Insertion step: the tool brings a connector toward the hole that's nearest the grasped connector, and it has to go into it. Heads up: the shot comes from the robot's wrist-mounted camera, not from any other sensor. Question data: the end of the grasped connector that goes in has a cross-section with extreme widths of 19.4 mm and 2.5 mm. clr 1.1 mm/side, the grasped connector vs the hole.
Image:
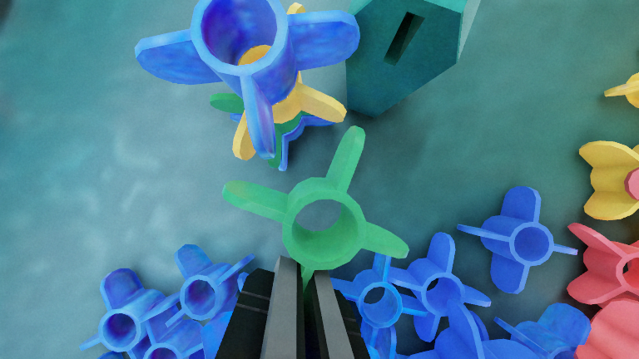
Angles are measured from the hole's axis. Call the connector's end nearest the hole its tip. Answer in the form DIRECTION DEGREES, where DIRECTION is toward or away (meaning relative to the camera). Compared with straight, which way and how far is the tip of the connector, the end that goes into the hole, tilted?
toward 7
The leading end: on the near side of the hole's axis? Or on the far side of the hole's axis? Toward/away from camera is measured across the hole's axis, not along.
near side
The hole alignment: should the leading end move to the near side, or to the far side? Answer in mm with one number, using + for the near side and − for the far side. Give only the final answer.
-2.2
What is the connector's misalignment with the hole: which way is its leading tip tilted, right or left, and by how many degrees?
Right, 2 degrees
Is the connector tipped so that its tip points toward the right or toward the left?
Its tip points toward the right.
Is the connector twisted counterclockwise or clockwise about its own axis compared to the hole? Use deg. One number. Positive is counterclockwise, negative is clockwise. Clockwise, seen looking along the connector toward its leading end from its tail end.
-11
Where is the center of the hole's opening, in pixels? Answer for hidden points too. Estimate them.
(399, 43)
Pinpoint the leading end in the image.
(356, 127)
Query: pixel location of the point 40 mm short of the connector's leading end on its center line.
(306, 252)
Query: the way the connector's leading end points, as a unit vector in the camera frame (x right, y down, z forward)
[0.36, -0.92, -0.12]
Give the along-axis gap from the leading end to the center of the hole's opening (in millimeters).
27.9 mm
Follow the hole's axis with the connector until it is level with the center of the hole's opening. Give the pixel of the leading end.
(391, 35)
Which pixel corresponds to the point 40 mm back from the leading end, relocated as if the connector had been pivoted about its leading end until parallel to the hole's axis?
(307, 260)
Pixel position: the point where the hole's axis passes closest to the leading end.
(366, 133)
